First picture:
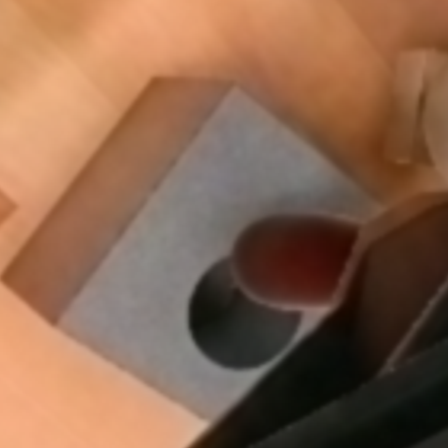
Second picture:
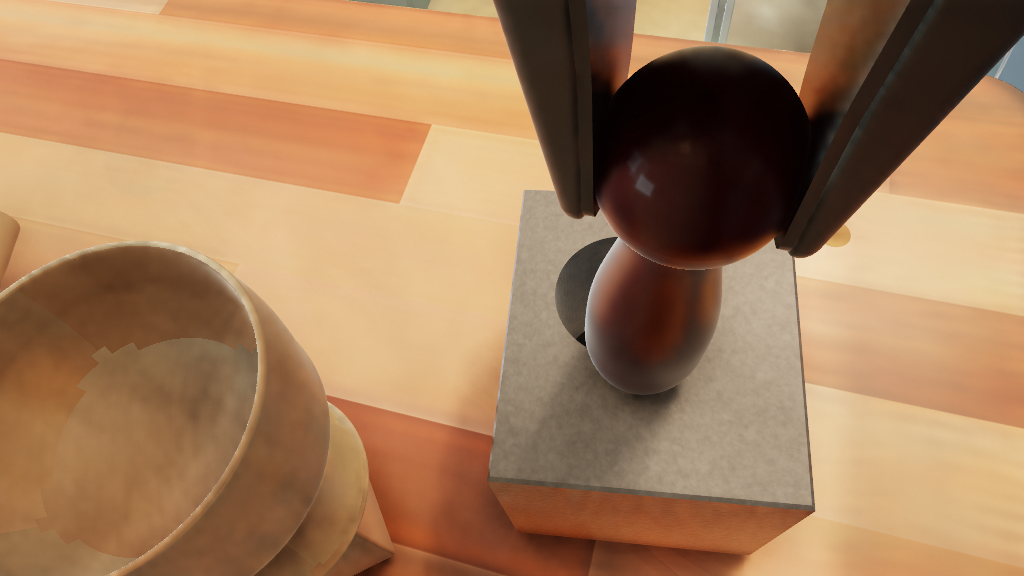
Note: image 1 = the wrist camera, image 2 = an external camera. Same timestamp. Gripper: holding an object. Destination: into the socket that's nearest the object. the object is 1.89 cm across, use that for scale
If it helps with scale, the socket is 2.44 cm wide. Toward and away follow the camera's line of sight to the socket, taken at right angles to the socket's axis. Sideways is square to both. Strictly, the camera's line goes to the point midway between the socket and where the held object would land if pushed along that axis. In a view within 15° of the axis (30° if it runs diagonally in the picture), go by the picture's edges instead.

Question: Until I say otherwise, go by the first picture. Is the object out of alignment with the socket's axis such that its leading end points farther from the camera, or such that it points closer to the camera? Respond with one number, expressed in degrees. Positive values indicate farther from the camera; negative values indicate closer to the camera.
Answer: 0

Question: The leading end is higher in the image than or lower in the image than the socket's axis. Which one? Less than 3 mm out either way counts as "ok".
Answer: higher
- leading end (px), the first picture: (268, 260)
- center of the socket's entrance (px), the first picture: (247, 310)
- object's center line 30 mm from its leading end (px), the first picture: (343, 262)
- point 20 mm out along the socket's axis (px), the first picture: (287, 330)
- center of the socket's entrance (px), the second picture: (622, 294)
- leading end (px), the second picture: (640, 346)
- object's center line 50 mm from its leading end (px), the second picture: (677, 226)
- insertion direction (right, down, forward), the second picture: [0.10, 0.46, 0.88]
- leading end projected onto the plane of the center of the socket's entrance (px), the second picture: (640, 349)
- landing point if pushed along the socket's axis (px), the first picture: (265, 258)

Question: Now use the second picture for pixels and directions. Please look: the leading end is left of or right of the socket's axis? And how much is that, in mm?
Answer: right, 4.0 mm

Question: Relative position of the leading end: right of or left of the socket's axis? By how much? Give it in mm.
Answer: right, 4.0 mm

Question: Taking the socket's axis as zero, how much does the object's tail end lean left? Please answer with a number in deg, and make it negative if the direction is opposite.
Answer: -2

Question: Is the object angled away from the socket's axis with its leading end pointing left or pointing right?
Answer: left
